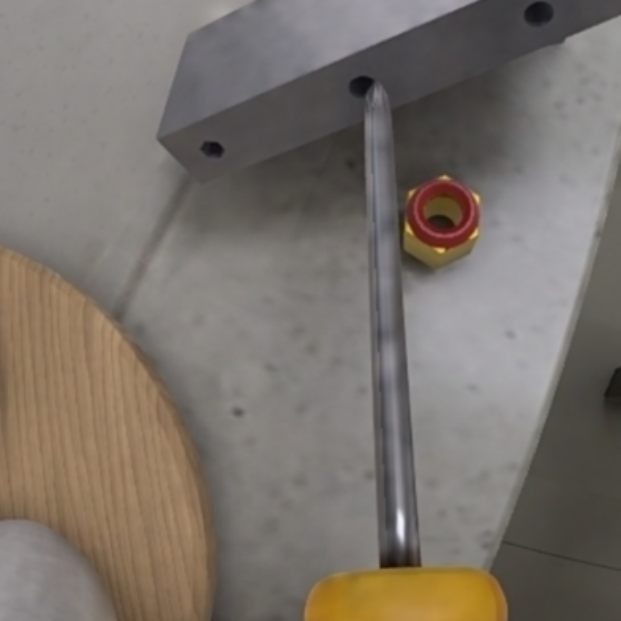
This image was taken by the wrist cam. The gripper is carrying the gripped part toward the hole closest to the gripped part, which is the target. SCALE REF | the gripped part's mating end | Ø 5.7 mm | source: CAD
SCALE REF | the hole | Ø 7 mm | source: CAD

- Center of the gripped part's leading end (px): x=376, y=82
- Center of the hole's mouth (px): x=362, y=87
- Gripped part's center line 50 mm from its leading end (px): x=384, y=269
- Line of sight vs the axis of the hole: 40°
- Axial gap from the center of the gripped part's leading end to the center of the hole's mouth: 4.5 mm
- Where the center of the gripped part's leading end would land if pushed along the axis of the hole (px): x=376, y=70
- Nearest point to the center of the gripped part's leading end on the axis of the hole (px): x=363, y=99
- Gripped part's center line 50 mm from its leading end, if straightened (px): x=386, y=268
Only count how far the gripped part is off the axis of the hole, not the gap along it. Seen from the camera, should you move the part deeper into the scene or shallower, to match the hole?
Deeper
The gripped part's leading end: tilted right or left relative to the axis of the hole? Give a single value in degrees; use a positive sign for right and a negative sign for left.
0
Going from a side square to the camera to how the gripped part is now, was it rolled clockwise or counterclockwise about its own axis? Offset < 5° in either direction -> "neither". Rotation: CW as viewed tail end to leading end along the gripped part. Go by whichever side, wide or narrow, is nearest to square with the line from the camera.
Counterclockwise
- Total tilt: 1°
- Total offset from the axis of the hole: 5.9 mm
